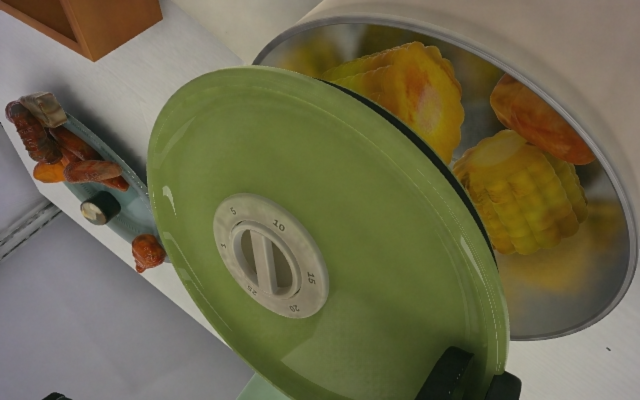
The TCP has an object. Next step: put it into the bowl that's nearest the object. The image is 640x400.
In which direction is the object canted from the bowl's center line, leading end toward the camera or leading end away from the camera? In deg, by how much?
13 degrees away

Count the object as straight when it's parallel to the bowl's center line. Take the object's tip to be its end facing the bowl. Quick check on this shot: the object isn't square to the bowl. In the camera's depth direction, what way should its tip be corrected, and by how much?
Toward the camera, 13°

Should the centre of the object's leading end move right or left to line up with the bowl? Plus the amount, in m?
0.0114 m right

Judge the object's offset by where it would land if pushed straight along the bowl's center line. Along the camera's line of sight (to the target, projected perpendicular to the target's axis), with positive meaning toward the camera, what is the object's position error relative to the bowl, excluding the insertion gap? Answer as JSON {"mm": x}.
{"mm": -17.5}

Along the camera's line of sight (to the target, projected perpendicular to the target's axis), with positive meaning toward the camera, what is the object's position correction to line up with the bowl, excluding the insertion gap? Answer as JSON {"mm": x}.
{"mm": 17.5}

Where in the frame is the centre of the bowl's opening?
[400, 209]

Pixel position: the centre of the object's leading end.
[320, 249]

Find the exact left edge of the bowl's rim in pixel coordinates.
[248, 96]

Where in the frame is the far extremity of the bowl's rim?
[345, 273]

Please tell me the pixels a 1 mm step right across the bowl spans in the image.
3.5

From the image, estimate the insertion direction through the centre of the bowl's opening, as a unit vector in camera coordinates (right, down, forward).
[0.56, -0.65, 0.51]

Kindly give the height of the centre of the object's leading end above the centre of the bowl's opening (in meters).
0.0170

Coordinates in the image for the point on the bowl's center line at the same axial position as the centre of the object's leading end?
[369, 251]

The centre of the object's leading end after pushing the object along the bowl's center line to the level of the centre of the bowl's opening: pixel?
[350, 211]
